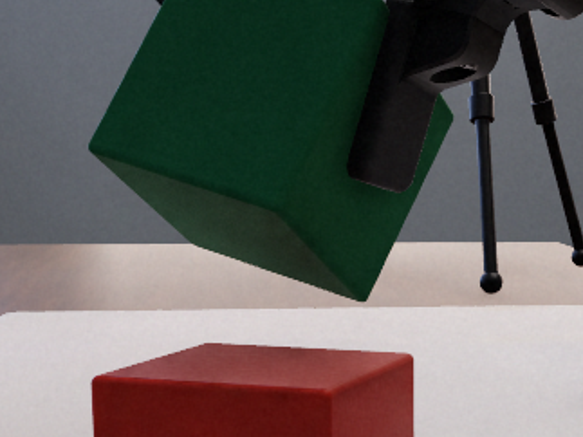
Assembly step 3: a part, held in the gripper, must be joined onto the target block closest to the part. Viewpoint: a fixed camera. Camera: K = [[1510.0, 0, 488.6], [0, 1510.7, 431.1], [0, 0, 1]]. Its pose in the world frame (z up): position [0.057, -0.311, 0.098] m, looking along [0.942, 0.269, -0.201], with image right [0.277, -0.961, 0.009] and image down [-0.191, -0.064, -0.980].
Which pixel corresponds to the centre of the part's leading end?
[230, 230]
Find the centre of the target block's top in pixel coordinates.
[260, 363]
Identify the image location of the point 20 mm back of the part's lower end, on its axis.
[270, 150]
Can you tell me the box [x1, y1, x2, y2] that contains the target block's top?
[86, 341, 416, 390]
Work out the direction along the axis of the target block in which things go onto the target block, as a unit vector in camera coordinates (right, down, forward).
[-0.01, 0.98, 0.20]
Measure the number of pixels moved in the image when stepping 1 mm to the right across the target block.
5.0
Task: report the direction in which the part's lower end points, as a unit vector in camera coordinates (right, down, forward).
[-0.41, 0.90, -0.18]
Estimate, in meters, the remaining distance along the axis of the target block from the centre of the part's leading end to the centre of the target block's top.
0.025 m
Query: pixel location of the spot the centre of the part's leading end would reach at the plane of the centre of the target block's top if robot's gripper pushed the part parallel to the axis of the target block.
[233, 343]
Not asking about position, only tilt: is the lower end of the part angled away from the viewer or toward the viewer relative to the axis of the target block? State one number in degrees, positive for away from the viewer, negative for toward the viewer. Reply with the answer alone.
-19
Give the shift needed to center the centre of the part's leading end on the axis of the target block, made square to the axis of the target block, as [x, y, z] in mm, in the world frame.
[-23.9, -17.5, 0.0]
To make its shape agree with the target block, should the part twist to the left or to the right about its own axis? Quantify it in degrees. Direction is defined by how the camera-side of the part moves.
7 degrees right
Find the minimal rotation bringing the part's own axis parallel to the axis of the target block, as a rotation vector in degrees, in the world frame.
[-17, -27, 0]
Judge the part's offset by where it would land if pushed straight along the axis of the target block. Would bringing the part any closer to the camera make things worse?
No
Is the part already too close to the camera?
No
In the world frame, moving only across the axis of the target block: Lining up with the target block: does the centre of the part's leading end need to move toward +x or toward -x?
-x
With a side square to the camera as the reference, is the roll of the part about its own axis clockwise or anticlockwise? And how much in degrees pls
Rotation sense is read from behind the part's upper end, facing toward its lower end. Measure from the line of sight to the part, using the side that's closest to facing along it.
35 degrees clockwise
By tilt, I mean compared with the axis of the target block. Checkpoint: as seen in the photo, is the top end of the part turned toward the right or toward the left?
right
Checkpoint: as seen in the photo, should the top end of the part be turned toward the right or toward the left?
left
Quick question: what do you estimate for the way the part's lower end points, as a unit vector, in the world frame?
[-0.45, 0.29, -0.85]
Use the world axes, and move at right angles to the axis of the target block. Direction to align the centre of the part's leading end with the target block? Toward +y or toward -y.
-y
